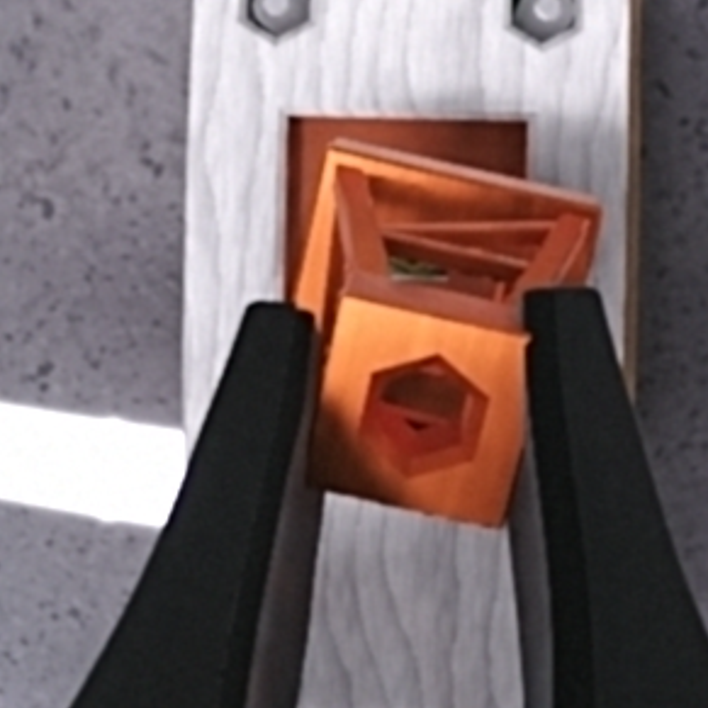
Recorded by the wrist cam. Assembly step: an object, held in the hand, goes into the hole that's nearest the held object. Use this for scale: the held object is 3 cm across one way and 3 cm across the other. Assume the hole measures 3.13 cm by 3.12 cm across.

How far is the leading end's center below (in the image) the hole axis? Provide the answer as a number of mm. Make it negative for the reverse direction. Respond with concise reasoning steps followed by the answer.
Leading end at [435, 295], hole at [404, 239]
Gap along the axis ≈ 17.2 mm
Pushed straight in, it lands at [436, 280]
Its miss has a component of 41.1 px down in the image
Scale that way ≈ 7.87 px/mm
Offset = 41.1 / 7.87 = 5.2 mm
So: 5.2
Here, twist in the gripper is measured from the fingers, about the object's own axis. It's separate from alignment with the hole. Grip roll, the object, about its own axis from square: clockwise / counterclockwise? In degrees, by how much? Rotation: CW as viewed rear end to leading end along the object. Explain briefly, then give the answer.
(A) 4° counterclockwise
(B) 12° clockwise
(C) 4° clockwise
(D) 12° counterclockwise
Across its leading end, its midline runs from [305, 264] to [565, 323]
Square in the fingers, that would run from [302, 291] to [569, 296]
So it's rolled about 12° clockwise
So: B
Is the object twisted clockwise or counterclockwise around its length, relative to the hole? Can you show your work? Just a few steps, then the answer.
Across its leading end, its midline runs from [305, 264] to [565, 323]
Matched to the hole, that would run from [302, 290] to [569, 297]
So it's rolled about 12° clockwise
So: Clockwise
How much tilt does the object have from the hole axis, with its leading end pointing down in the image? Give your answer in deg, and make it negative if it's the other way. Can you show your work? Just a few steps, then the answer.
Leading end at [435, 295]
30 mm back along its center line: [427, 375]
If it were straight, that would be at [434, 331]
The difference has a component of 44.7 px down in the image
At about 11.14 px/mm, that's 44.7 / 11.14 = 4.0 mm
Its rear end leans asin(4.0 / 30) = 8° that way, so its leading end points up in the image
So: -8
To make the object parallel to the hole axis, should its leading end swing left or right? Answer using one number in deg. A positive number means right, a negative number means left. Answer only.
-1
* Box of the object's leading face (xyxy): [278, 135, 598, 444]
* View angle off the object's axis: 14°
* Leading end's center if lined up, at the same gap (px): [400, 248]
